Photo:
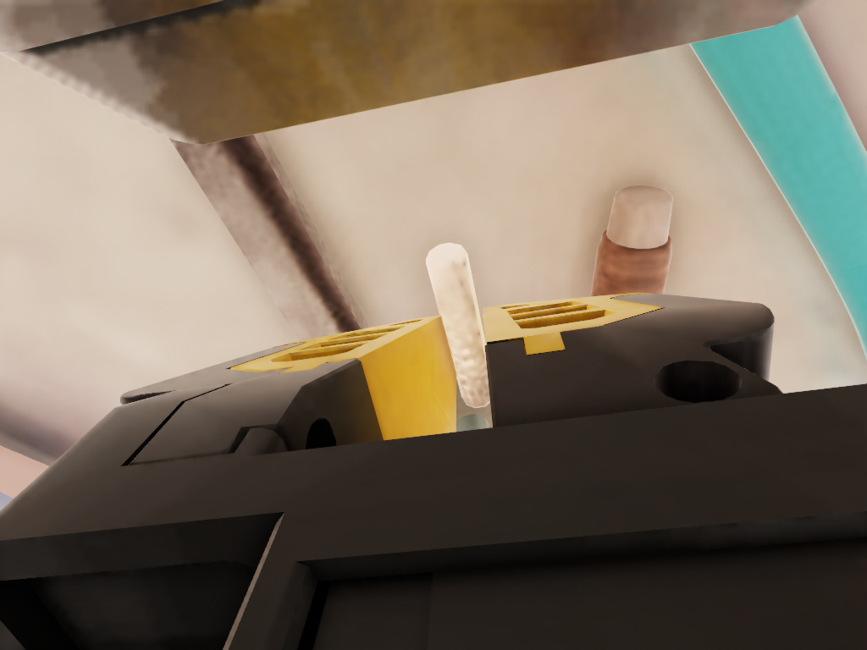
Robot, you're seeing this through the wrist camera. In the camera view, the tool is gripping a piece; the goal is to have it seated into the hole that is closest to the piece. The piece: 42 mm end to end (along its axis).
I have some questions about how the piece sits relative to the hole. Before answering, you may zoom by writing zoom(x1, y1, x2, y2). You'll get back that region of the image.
zoom(370, 280, 600, 510)
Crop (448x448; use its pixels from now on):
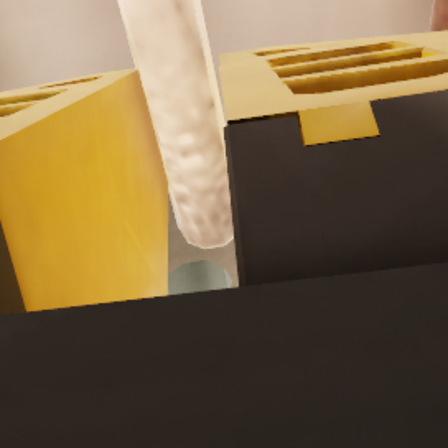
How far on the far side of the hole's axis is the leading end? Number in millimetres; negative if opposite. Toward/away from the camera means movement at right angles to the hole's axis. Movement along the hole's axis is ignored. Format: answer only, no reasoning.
-3
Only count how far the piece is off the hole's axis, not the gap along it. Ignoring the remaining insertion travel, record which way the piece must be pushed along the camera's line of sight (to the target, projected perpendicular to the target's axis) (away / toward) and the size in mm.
Away, 3 mm
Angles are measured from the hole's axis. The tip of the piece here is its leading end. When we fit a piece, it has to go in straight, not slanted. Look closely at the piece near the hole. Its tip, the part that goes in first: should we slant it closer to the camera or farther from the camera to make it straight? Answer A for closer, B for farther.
A
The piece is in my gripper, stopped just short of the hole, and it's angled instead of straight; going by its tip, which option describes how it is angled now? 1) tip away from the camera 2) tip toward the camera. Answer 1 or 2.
1
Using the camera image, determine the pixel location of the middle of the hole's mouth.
x=195, y=286
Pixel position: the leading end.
x=212, y=228
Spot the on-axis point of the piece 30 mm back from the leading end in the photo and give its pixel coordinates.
x=168, y=42
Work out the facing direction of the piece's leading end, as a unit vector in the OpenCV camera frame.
[0.20, 0.73, 0.65]
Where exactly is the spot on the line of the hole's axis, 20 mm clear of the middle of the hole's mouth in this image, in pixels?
x=167, y=171
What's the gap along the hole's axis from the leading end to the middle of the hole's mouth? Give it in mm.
12 mm
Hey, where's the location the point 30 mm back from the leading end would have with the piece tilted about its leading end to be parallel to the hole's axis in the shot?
x=165, y=22
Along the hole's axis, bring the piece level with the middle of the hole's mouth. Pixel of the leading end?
x=228, y=298
